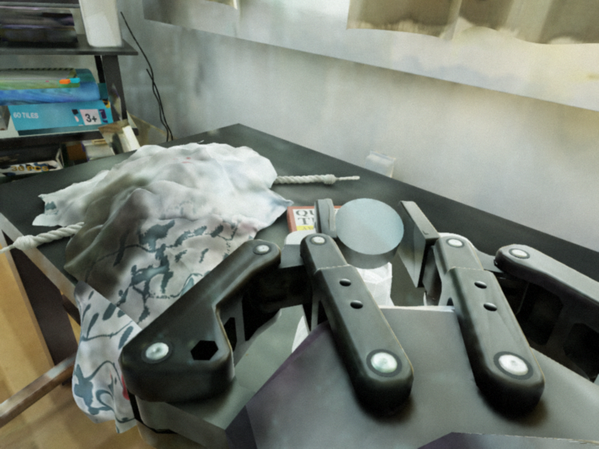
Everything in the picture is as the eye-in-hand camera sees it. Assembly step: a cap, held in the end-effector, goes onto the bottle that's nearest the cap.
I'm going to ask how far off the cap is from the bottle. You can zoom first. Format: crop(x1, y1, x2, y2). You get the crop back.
crop(300, 220, 400, 320)
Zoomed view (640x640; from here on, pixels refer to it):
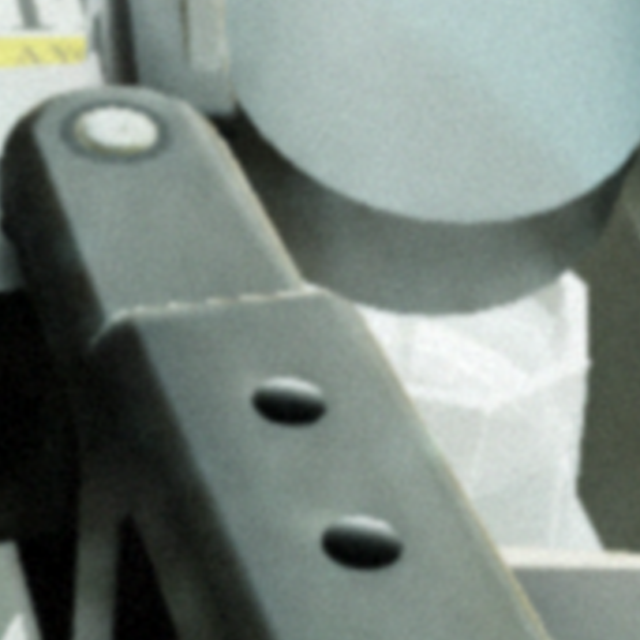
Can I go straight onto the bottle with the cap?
Not yet. Tilt the cap's upper end 2.5° to the left and 21.5° away from the viewer, pivoting on its lower end. Move the cap 3.5 mm to the right and 2.4 mm toward the viewer. Then slide it straight on.
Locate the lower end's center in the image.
(410, 133)
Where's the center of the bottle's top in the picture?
(426, 295)
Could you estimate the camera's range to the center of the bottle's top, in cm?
17.4 cm
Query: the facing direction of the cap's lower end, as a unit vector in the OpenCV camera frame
[-0.01, 0.59, 0.81]
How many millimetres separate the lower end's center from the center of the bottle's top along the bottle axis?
11.9 mm
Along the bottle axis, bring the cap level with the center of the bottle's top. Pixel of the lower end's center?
(382, 265)
